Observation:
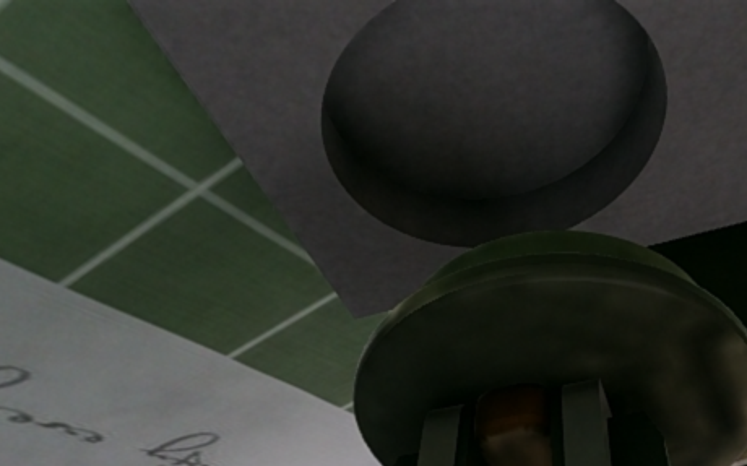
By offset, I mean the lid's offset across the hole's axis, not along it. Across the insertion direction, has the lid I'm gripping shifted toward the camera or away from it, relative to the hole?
It has shifted away from the camera.
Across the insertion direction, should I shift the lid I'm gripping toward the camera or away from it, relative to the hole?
I should shift it toward the camera.
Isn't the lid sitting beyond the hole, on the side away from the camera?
Yes
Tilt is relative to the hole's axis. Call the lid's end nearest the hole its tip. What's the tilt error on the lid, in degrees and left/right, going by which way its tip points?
9° right
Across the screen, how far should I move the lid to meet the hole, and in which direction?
1 mm to the left
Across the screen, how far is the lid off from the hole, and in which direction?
1 mm to the right
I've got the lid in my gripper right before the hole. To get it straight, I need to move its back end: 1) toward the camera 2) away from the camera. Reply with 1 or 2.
2
